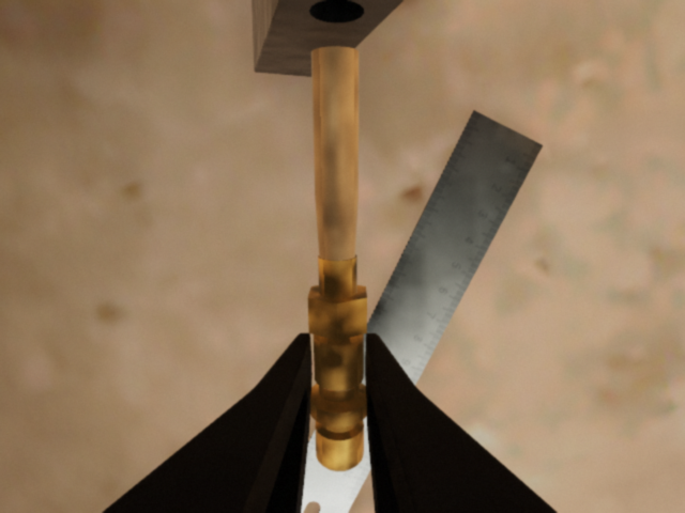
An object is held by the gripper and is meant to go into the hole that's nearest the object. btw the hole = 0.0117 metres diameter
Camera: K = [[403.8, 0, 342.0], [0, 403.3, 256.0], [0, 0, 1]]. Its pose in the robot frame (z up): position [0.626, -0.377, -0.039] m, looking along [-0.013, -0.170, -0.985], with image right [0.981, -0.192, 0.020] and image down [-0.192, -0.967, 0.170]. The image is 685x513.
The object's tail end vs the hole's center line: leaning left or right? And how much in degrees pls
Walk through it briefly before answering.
Leading end at [335, 52]
50 mm back along its center line: [337, 265]
If it were straight, that would be at [335, 269]
The difference has a component of 2.0 px right
At about 3.97 px/mm, that's 2.0 / 3.97 = 0.5 mm
Its tail end leans asin(0.5 / 50) = 1° that way, so its leading end points left
=> 1 deg right
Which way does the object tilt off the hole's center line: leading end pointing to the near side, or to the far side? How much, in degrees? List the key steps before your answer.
Leading end at [335, 52]
50 mm back along its center line: [337, 265]
If it were straight, that would be at [335, 269]
The difference has a component of 3.2 px to the far side
At about 0.78 px/mm, that's 3.2 / 0.78 = 4.1 mm
Its tail end leans asin(4.1 / 50) = 5° that way, so its leading end points to the near side
=> 5 deg to the near side
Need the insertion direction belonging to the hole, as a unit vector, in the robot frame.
[0.19, 0.98, 0.00]
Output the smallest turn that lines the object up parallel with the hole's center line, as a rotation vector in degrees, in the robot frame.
[-5, 1, -1]
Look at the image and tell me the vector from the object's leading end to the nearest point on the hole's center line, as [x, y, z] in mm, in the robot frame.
[0.4, -0.1, 2.8]
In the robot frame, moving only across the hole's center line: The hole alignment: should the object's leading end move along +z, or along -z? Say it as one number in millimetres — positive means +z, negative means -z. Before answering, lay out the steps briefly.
Move right ≈ 0.4 mm, along [0.98, -0.19, 0.01]
Move to the far side ≈ -2.8 mm, along [0.01, 0.00, -1.00]
z: 0.4 × 0.01 + -2.8 × -1.0 = 2.8 mm
=> 2.8
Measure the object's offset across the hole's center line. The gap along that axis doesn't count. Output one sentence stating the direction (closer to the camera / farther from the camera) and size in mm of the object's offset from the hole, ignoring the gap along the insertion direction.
The object is 2.8 mm farther from the camera.
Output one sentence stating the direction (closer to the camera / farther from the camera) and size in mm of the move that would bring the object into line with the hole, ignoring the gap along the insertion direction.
Move it 2.8 mm closer to the camera.
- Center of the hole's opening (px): [336, 11]
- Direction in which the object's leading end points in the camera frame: [-0.01, -0.97, -0.25]
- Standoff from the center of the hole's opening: 7.3 mm
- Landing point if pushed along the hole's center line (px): [335, 17]
